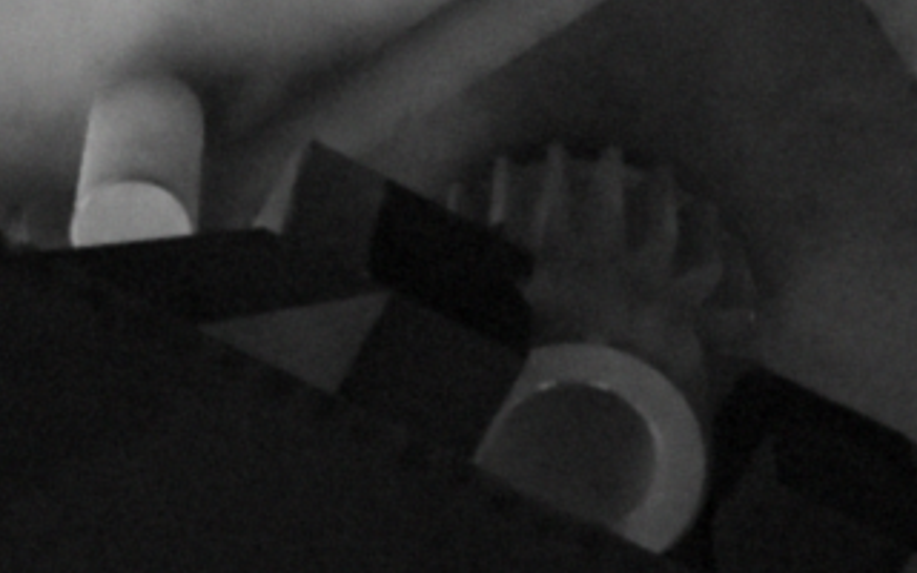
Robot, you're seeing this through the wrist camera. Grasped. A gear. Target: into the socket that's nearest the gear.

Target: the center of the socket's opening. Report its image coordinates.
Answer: (570, 336)
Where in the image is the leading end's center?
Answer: (574, 313)
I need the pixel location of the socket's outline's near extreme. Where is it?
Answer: (533, 163)
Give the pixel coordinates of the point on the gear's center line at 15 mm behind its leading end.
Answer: (574, 419)
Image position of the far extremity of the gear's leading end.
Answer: (609, 473)
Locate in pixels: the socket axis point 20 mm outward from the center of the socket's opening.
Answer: (603, 486)
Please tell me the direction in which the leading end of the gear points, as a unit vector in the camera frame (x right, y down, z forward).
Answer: [0.01, -0.28, 0.96]
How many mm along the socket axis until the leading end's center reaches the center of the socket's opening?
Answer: 3 mm
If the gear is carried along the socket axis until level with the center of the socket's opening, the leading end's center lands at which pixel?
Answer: (570, 294)
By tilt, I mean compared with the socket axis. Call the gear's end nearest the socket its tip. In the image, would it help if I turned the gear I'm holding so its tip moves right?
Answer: No
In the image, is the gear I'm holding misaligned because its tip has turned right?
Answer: Yes
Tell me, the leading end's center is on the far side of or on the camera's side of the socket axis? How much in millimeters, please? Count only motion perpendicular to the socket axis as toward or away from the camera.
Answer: 3 mm to the camera's side
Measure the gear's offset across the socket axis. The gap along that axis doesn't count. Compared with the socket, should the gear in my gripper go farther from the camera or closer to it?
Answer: It should go farther from the camera.
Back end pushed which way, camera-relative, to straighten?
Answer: Away from the camera.
